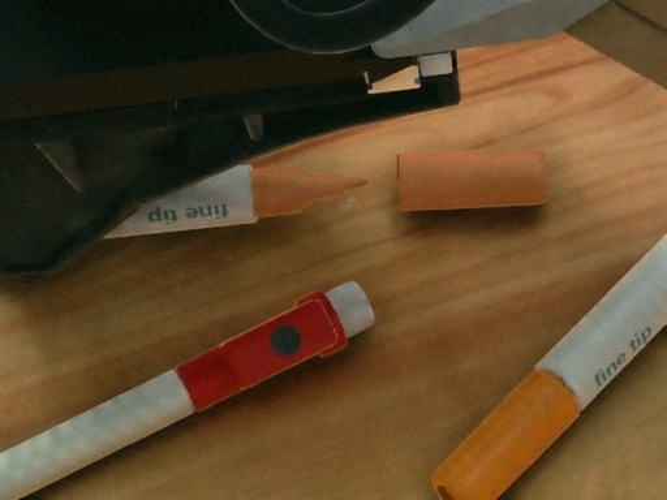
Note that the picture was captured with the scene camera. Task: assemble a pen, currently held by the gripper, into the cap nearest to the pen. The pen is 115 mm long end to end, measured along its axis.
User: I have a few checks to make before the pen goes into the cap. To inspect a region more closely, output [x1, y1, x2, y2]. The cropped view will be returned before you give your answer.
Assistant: [190, 40, 440, 290]
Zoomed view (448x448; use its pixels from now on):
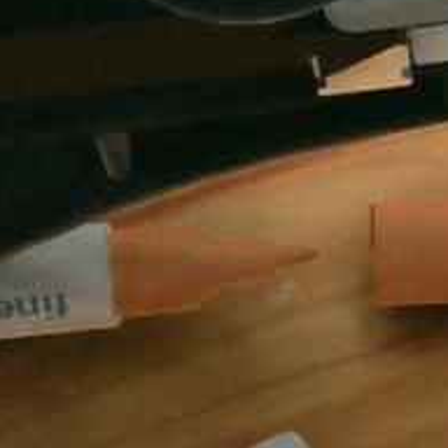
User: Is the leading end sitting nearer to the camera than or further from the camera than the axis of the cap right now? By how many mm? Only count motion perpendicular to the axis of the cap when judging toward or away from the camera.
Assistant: Unclear from this view: probably between 8.0 mm nearer and 14.0 mm further. A closer look or another angle would help.
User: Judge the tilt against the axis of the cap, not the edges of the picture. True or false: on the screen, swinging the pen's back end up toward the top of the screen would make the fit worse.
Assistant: False
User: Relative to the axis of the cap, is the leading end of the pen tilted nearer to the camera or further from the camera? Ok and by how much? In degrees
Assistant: further, 2°
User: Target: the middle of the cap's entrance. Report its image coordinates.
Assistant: (373, 253)
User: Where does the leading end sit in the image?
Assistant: (316, 252)
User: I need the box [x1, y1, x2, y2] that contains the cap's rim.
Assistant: [370, 207, 376, 298]
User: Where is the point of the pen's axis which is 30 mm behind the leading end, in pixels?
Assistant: (63, 279)
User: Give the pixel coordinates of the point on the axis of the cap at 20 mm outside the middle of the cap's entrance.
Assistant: (205, 259)
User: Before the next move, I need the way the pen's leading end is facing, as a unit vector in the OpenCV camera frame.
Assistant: [0.99, -0.10, -0.06]
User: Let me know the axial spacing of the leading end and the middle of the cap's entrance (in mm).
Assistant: 6.5 mm
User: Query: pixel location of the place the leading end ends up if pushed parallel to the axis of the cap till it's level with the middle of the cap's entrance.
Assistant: (372, 250)
